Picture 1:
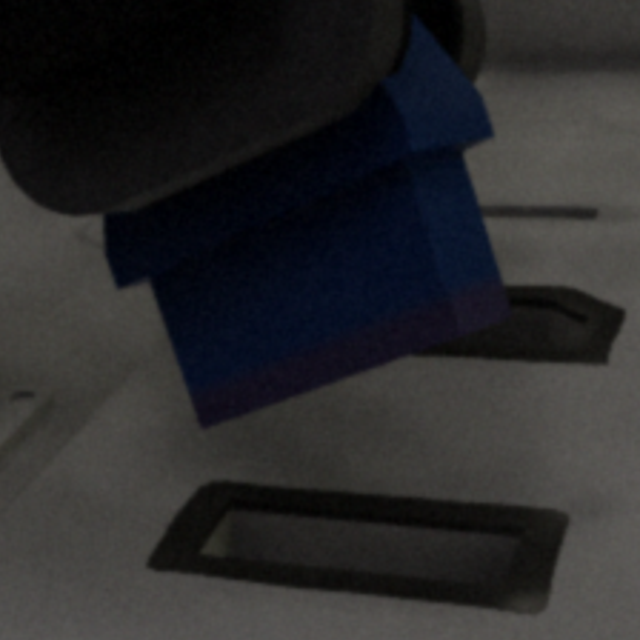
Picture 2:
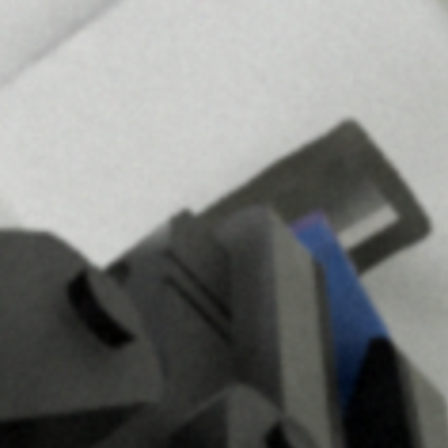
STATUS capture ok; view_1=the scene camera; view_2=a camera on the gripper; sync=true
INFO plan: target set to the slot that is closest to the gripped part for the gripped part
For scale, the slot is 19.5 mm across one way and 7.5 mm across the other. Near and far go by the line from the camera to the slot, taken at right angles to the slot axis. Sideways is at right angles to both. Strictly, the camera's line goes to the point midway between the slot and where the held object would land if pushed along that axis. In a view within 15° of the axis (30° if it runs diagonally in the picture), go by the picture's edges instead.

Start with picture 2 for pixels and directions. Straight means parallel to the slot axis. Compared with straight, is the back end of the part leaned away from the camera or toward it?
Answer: Toward the camera

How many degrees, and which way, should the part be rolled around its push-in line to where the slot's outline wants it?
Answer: 13° counterclockwise.

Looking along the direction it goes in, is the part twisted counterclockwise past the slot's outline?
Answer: No.

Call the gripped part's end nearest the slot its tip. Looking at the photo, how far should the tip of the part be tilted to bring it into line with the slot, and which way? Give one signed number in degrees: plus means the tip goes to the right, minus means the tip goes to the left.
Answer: 20°

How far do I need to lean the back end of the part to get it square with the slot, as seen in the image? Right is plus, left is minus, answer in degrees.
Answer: -20°

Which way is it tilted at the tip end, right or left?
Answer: left
